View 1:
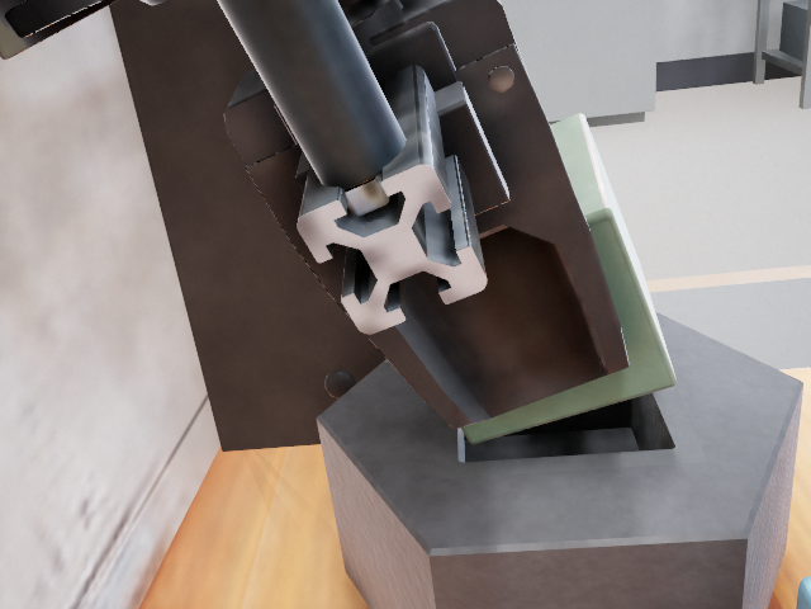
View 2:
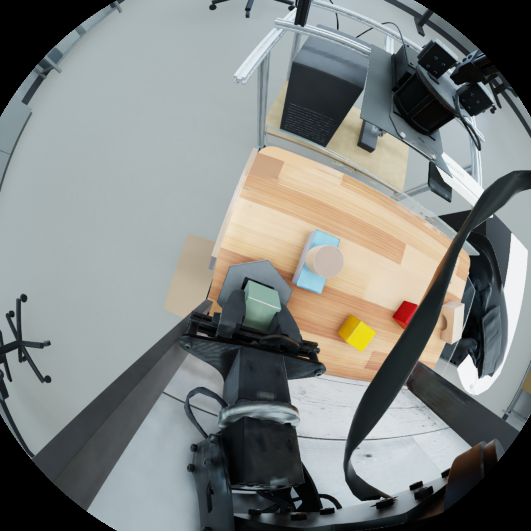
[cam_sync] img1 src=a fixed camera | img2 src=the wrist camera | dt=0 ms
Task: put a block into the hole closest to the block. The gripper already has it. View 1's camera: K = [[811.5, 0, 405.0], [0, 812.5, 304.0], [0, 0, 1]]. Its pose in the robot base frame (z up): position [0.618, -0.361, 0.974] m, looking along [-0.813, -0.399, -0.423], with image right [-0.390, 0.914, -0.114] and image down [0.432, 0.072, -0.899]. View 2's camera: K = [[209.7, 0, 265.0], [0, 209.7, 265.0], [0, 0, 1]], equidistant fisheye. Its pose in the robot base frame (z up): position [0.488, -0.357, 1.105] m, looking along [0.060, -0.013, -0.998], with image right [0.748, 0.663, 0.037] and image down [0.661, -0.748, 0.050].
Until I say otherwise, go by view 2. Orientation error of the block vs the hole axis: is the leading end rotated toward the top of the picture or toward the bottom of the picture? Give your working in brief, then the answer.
Leading end at (256, 298)
20 mm back along its center line: (257, 310)
If it were straight, that would be at (256, 302)
The difference has a component of 8.2 px toward the bottom of the picture
At about 1.15 px/mm, that's 8.2 / 1.15 = 7.1 mm
Its tail end leans asin(7.1 / 20) = 21° that way, so its leading end points toward the top of the picture
Answer: Up

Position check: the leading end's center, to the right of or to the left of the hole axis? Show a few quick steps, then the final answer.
Leading end at (256, 298), hole at (254, 296)
Gap along the axis ≈ 9.3 mm
Pushed straight in, it lands at (256, 296)
Its miss has a component of 2.5 px right
Scale that way ≈ 1.03 px/mm
Offset = 2.5 / 1.03 = 2.4 mm
Answer: Right

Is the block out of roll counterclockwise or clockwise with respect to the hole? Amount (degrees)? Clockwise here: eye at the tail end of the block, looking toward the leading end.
4° clockwise

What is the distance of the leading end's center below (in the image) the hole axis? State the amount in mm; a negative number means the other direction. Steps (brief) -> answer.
Leading end at (256, 298), hole at (254, 296)
Gap along the axis ≈ 9.3 mm
Pushed straight in, it lands at (256, 296)
Its miss has a component of 0.4 px toward the top of the picture
Scale that way ≈ 1.01 px/mm
Offset = 0.4 / 1.01 = 0.4 mm
Answer: -0.4

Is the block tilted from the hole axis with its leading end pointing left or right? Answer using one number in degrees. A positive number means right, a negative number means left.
-1
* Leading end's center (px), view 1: (561, 351)
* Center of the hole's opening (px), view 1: (553, 397)
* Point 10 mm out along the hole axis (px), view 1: (550, 341)
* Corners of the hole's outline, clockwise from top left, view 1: (456, 357), (631, 344), (676, 448), (458, 462)
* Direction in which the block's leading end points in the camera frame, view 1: [0.43, 0.75, 0.50]
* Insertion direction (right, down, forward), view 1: [0.11, 0.90, 0.42]
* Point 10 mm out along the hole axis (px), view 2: (254, 298)
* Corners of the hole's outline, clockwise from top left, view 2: (245, 276), (274, 287), (263, 315), (234, 305)
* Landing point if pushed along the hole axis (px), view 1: (563, 404)

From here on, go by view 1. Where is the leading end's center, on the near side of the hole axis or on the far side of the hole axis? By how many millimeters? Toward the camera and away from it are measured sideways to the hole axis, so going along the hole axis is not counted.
2.0 mm to the near side
